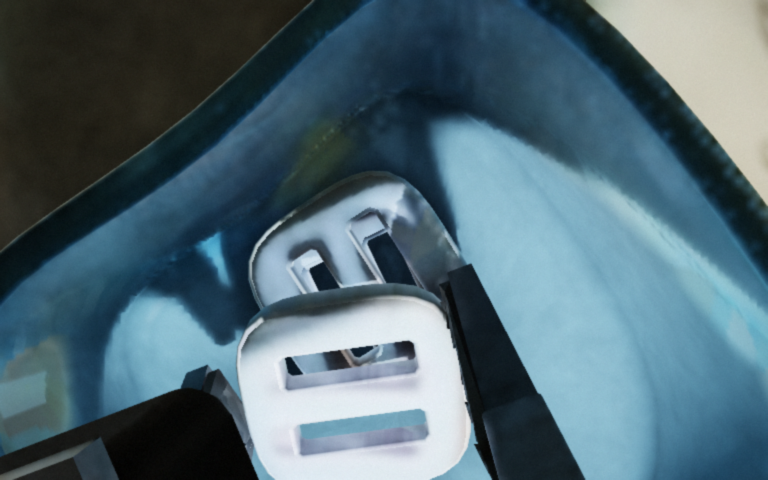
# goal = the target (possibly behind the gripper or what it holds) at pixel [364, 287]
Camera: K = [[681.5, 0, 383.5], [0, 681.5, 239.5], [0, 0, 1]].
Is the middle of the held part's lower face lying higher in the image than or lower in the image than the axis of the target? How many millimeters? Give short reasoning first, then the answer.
Leading end at (356, 383), target at (364, 287)
Gap along the axis ≈ 5.8 mm
Pushed straight on, it lands at (357, 375)
Its miss has a component of 88.0 px toward the bottom of the picture
Scale that way ≈ 5.15 px/mm
Offset = 88.0 / 5.15 = 17.1 mm
So: lower, 17.1 mm

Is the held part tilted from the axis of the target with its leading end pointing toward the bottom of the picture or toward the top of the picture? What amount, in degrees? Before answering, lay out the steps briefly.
Leading end at (356, 383)
10 mm back along its center line: (353, 412)
If it were straight, that would be at (354, 400)
The difference has a component of 12.8 px toward the bottom of the picture
At about 5.78 px/mm, that's 12.8 / 5.78 = 2.2 mm
Its rear end leans asin(2.2 / 10) = 13° that way, so its leading end points toward the top of the picture
So: up, 13°

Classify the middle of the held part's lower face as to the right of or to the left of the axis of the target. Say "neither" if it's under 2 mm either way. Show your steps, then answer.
Leading end at (356, 383), target at (364, 287)
Gap along the axis ≈ 5.8 mm
Pushed straight on, it lands at (357, 375)
Its miss has a component of 7.7 px to the left
Scale that way ≈ 5.21 px/mm
Offset = 7.7 / 5.21 = 1.5 mm
So: neither

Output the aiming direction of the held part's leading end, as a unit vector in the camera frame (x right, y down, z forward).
[0.01, -0.29, 0.96]

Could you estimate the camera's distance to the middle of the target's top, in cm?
13.1 cm
